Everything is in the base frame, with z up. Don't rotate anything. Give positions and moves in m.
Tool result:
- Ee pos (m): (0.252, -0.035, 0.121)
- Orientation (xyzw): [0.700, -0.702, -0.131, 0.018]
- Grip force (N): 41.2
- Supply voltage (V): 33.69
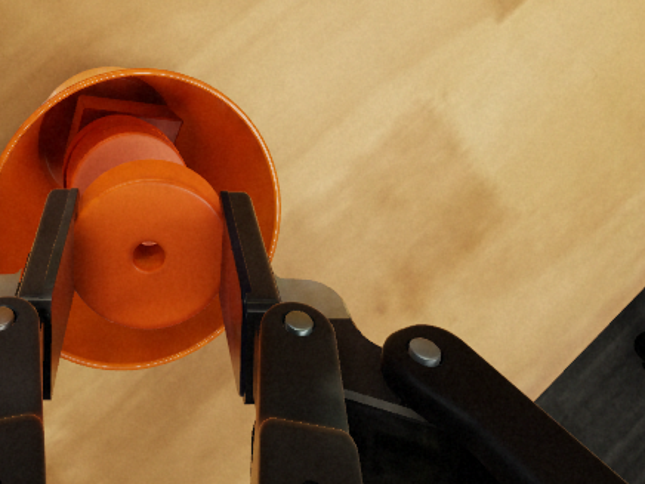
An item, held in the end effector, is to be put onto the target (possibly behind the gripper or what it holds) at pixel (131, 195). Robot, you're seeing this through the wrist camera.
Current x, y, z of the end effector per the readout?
(0.252, -0.035, 0.121)
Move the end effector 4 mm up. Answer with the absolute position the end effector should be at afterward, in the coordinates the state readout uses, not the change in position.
(0.252, -0.035, 0.125)
